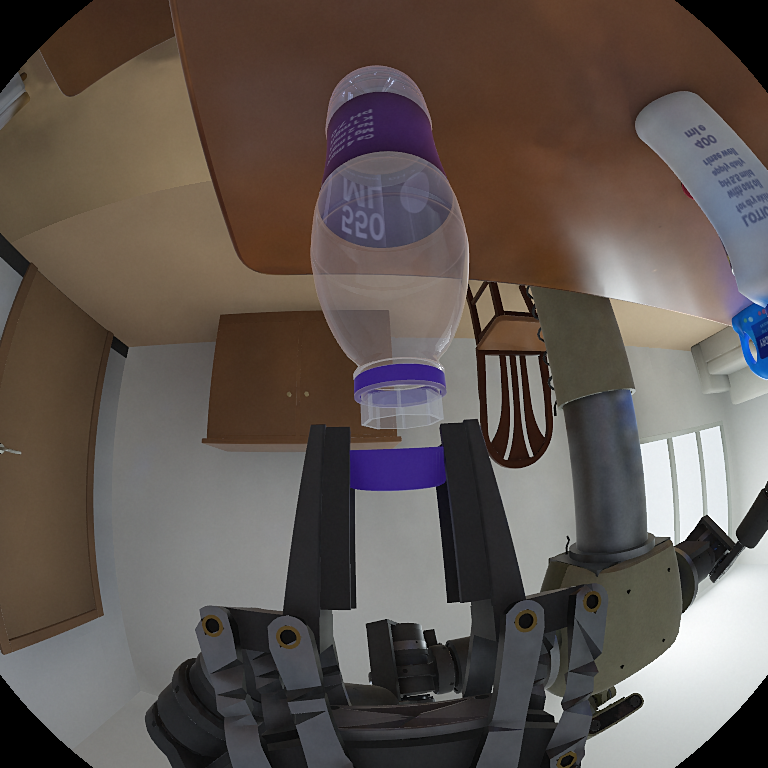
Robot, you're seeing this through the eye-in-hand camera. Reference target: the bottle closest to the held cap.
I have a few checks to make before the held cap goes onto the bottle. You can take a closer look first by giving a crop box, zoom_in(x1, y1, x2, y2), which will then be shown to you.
zoom_in(300, 370, 470, 540)
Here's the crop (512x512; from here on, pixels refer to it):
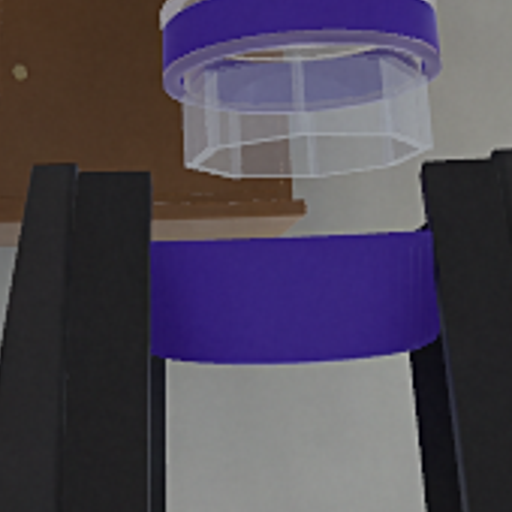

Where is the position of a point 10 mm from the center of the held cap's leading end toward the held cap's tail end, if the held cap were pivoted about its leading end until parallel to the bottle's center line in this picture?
(292, 330)

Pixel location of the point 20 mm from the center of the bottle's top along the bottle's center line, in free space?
(319, 340)

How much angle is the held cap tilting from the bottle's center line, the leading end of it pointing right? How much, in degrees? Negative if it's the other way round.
1.3

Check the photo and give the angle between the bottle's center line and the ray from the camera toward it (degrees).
79.6 deg

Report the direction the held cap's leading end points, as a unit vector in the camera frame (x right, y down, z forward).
[-0.03, -0.98, 0.20]

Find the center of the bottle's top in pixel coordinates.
(308, 157)

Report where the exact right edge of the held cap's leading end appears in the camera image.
(439, 229)

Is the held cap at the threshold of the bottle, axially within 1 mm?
no

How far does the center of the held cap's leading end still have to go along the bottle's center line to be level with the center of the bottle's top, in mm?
8.8 mm

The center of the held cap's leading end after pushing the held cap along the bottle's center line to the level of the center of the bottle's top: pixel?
(282, 156)

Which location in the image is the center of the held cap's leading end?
(286, 237)

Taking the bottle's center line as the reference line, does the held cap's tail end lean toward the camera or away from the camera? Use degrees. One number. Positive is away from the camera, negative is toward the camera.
5.9

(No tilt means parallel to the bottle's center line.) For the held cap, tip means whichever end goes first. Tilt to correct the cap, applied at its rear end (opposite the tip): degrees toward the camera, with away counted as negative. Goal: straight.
5.9°

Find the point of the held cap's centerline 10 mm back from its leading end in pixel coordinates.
(290, 330)

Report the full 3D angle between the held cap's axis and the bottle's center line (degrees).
6.0 deg
